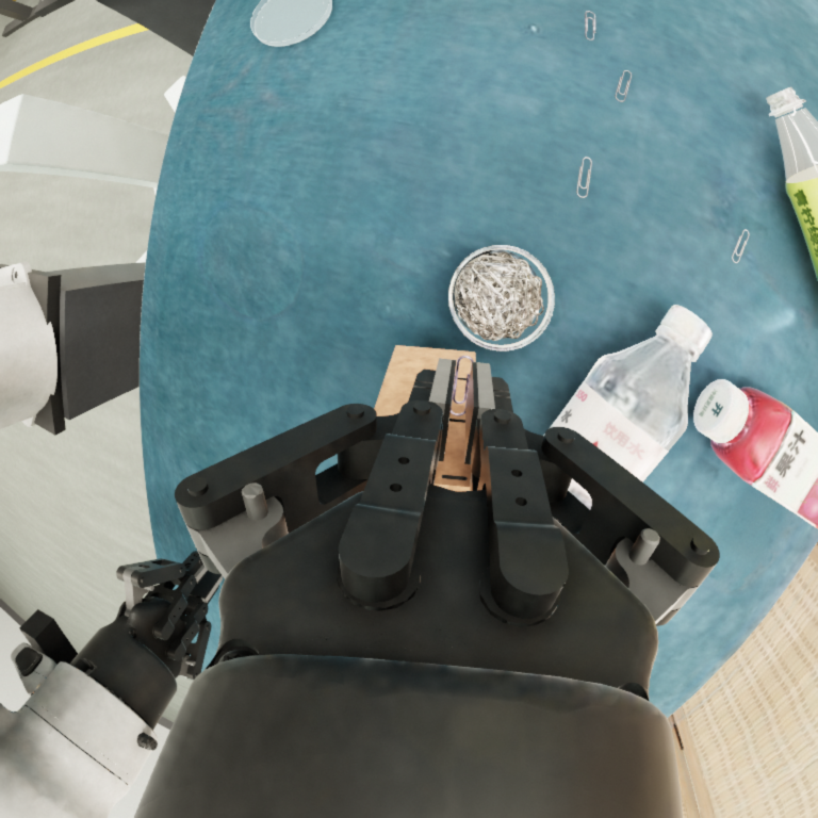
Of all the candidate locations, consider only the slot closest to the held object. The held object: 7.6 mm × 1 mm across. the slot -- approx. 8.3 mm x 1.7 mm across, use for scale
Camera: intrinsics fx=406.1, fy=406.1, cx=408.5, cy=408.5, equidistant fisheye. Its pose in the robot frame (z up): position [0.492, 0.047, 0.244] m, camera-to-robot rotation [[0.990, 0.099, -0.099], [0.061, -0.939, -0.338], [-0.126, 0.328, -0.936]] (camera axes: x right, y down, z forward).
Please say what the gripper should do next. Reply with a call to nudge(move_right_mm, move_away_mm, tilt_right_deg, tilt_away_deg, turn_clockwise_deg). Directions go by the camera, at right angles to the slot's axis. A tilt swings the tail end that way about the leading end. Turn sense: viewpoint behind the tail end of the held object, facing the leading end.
nudge(0.5, 0.0, -1, 1, 0)
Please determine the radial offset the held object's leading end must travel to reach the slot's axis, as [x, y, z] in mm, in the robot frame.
[0.5, 0.0, 0.1]
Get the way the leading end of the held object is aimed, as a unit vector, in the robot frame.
[-0.02, -0.95, -0.30]
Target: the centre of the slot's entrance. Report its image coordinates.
(457, 420)
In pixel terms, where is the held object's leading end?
(457, 415)
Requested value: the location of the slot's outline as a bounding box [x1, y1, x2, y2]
[447, 418, 467, 422]
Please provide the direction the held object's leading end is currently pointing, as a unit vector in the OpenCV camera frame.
[-0.04, 0.80, 0.60]
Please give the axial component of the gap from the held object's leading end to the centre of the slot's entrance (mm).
2 mm
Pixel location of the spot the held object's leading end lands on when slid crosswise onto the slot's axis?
(458, 415)
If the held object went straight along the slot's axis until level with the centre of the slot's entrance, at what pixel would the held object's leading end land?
(456, 420)
